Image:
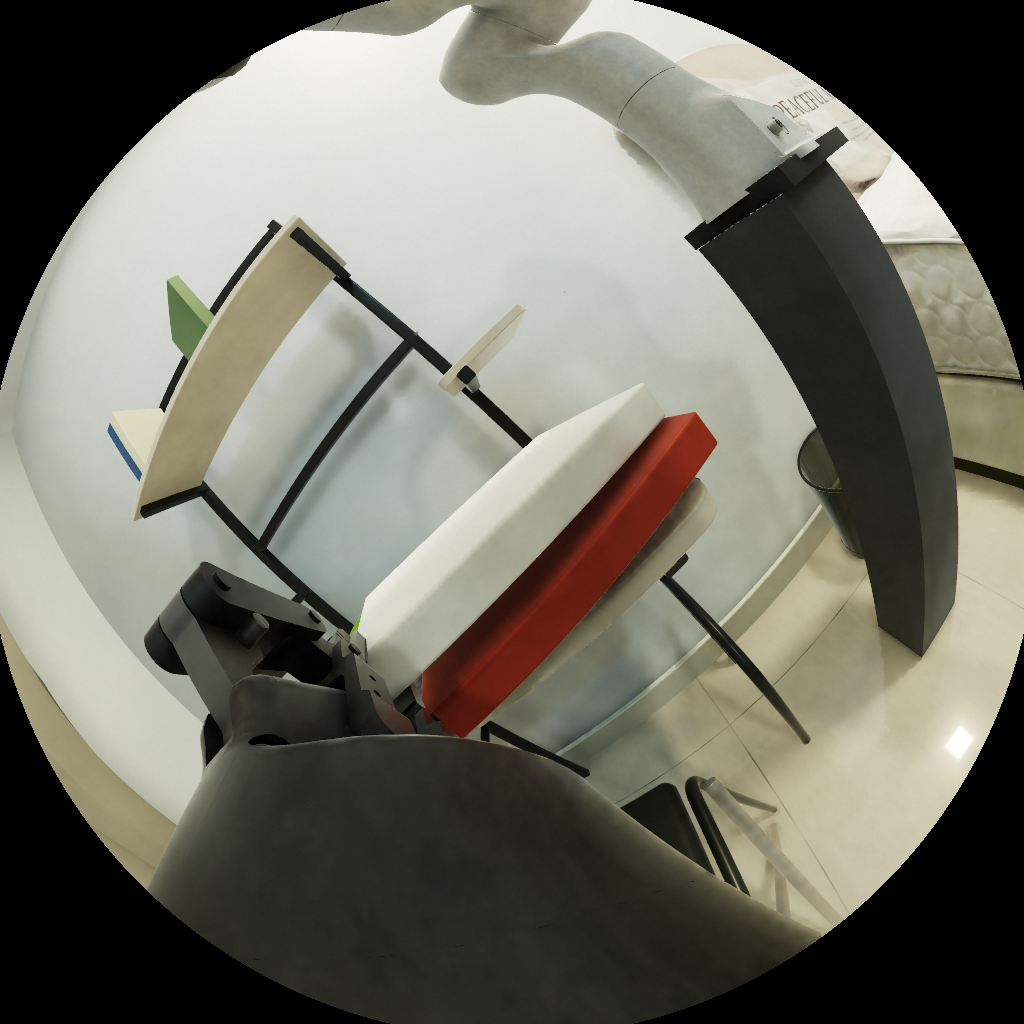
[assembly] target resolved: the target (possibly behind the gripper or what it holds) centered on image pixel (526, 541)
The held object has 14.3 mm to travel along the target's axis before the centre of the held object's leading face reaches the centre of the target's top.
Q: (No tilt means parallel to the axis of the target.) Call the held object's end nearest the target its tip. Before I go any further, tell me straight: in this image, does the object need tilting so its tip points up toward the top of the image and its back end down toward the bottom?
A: Yes
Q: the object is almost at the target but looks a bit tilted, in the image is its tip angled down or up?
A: its tip is angled down.
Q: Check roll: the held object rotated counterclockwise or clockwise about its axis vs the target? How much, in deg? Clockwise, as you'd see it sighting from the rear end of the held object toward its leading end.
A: 11° counterclockwise
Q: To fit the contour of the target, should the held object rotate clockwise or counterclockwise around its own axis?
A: clockwise
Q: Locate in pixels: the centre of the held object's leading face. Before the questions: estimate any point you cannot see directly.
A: (500, 537)
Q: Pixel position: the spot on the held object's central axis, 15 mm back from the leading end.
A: (484, 519)
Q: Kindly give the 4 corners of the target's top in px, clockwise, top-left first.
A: (586, 433), (696, 409), (418, 726), (424, 616)
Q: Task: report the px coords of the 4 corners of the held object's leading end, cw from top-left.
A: (385, 619), (553, 455), (667, 414), (388, 707)
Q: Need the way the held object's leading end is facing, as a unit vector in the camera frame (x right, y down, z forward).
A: [0.64, 0.74, 0.21]
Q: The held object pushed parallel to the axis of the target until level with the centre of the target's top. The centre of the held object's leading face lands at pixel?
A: (516, 551)
